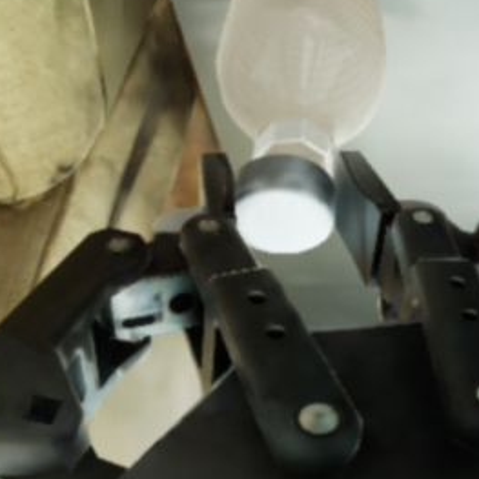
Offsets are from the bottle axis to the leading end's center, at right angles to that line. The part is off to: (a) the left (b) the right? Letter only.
a
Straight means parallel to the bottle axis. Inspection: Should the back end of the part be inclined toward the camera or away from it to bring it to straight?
The back end should be inclined 4° toward the camera.
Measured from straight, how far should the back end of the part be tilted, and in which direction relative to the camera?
4°, toward the camera
